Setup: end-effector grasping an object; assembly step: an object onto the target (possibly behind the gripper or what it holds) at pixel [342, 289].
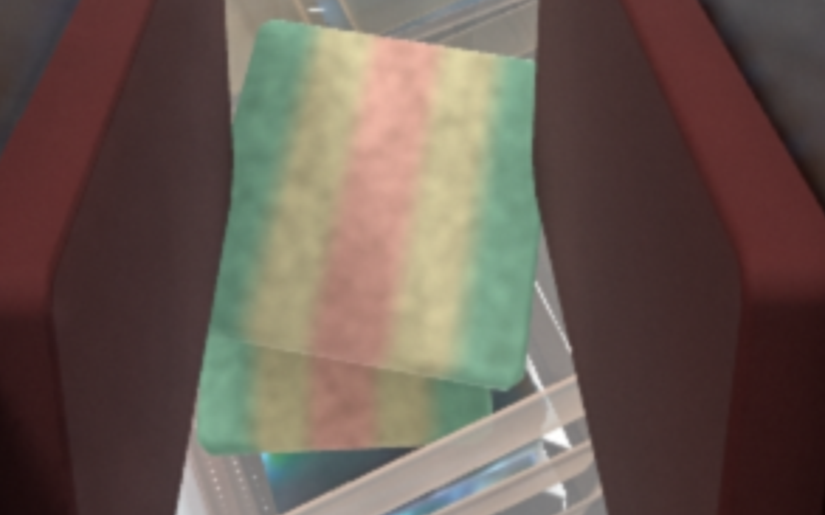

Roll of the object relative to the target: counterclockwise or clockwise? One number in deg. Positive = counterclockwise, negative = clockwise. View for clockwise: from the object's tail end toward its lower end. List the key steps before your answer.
Across its lower end, its midline runs from [225, 173] to [538, 227]
Matched to the target, that would run from [221, 203] to [538, 196]
So it's rolled about 12° clockwise
Answer: -12
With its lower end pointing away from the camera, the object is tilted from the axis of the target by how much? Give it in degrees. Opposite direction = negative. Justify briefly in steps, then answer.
Lower end at [380, 199]
10 mm back along its center line: [381, 131]
If it were straight, that would be at [368, 121]
The difference has a component of 12.1 px toward the camera
At about 14.87 px/mm, that's 12.1 / 14.87 = 0.8 mm
Its tail end leans asin(0.8 / 10) = 5° that way, so its lower end points away from the camera
Answer: 5
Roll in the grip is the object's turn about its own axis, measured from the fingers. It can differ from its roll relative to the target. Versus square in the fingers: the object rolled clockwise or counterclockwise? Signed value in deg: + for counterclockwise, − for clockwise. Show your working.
Across its lower end, its midline runs from [225, 173] to [538, 227]
Square in the fingers, that would run from [221, 201] to [539, 198]
So it's rolled about 11° clockwise
Answer: -11
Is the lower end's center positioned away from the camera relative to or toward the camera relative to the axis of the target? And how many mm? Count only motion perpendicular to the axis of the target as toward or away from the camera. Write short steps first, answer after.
Lower end at [380, 199], target at [342, 289]
Gap along the axis ≈ 14.2 mm
Pushed straight on, it lands at [394, 288]
Its miss has a component of 9.5 px toward the camera
Scale that way ≈ 12.87 px/mm
Offset = 9.5 / 12.87 = 0.7 mm
Answer: toward, 0.7 mm
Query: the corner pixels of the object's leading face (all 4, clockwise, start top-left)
[263, 34], [555, 81], [519, 396], [182, 334]
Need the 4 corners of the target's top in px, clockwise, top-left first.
[210, 166], [473, 151], [495, 433], [191, 448]
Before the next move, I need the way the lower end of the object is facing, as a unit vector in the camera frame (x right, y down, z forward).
[-0.01, 0.58, 0.82]
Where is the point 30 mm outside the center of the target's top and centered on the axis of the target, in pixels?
[290, 71]
